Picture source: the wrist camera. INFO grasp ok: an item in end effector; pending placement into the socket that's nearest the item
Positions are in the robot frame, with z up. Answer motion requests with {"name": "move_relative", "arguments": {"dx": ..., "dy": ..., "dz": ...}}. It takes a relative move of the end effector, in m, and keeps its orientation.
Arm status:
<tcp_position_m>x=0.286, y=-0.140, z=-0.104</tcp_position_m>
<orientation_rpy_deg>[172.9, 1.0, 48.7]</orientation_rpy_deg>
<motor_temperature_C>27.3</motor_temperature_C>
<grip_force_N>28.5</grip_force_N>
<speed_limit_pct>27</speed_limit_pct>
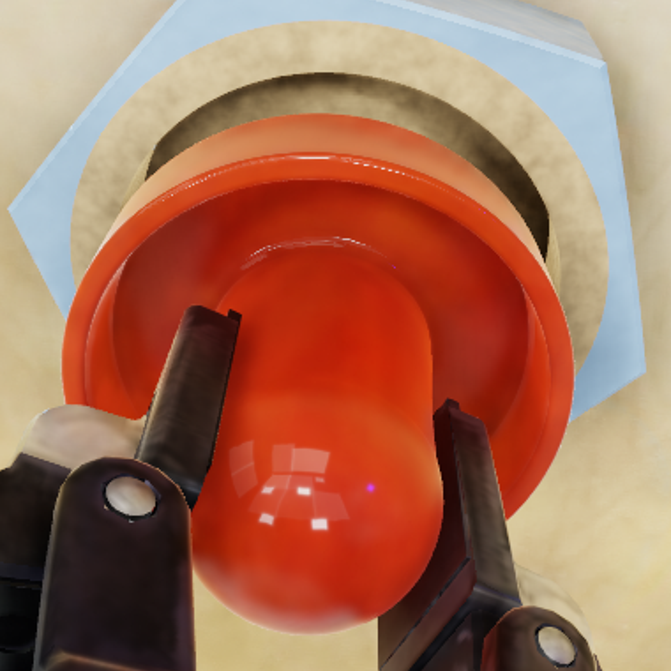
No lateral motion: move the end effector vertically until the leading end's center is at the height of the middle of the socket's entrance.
{"name": "move_relative", "arguments": {"dx": 0.000, "dy": 0.000, "dz": -0.010}}
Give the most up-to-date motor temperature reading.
27.3 C
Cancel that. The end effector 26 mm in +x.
{"name": "move_relative", "arguments": {"dx": 0.026, "dy": 0.000, "dz": 0.000}}
